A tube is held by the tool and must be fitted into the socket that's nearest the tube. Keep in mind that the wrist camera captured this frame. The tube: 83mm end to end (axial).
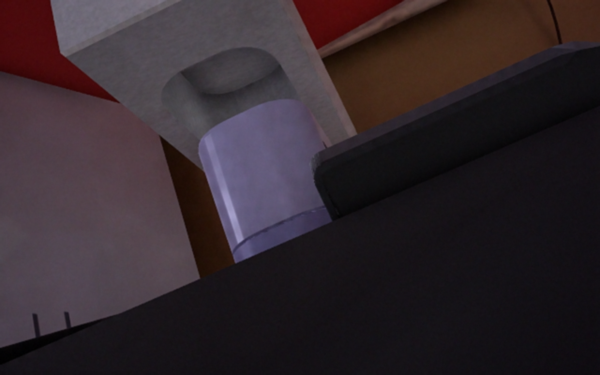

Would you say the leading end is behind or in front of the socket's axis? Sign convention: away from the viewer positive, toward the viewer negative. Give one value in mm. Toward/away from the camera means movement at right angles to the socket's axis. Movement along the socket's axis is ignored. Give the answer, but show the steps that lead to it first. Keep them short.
Leading end at (270, 147), socket at (241, 109)
Gap along the axis ≈ 10.5 mm
Pushed straight in, it lands at (255, 103)
Its miss has a component of 1.6 px toward the viewer
Scale that way ≈ 2.76 px/mm
Offset = 1.6 / 2.76 = 0.6 mm
So: -0.6

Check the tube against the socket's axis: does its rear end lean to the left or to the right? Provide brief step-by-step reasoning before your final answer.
Leading end at (270, 147)
10 mm back along its center line: (288, 193)
If it were straight, that would be at (286, 193)
The difference has a component of 1.9 px to the right
At about 5.43 px/mm, that's 1.9 / 5.43 = 0.3 mm
Its rear end leans asin(0.3 / 10) = 2° that way, so its leading end points to the left
So: Right

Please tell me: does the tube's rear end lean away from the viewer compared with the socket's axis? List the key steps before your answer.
If it were straight, the tube would be seen about 62° from end-on
It's seen about 66° from end-on
Its rear end leans 66 - 62 = 4° away from the viewer, so its leading end points toward the viewer
So: Yes
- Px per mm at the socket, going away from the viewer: 2.8
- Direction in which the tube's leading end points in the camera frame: [-0.34, -0.87, 0.34]
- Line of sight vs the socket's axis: 57°
